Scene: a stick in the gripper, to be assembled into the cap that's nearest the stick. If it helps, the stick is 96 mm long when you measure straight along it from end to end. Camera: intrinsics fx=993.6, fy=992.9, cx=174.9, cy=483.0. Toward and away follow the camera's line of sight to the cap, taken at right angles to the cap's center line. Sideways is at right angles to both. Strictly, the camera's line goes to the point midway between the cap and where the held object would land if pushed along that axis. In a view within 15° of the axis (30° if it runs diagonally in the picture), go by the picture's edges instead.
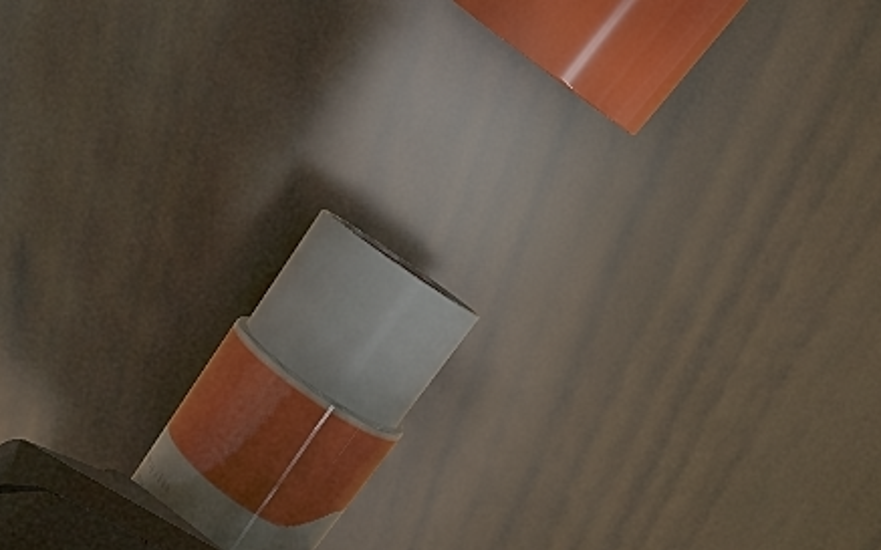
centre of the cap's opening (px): (539, 65)
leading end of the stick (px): (401, 261)
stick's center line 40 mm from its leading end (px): (229, 503)
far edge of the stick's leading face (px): (403, 259)
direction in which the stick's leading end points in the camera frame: [0.53, -0.78, -0.33]
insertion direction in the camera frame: [0.52, -0.70, -0.50]
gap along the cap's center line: 26.8 mm
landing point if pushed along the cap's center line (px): (549, 73)
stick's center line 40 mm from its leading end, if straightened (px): (230, 479)
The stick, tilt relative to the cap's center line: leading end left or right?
left
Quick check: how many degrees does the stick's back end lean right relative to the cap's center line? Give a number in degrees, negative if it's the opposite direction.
3
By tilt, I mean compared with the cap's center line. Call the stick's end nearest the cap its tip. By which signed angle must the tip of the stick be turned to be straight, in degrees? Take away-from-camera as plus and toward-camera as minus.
-10°
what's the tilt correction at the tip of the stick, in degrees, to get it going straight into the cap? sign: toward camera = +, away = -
+10°
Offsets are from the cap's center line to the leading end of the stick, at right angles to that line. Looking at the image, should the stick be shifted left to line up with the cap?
Yes
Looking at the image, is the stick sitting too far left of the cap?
No
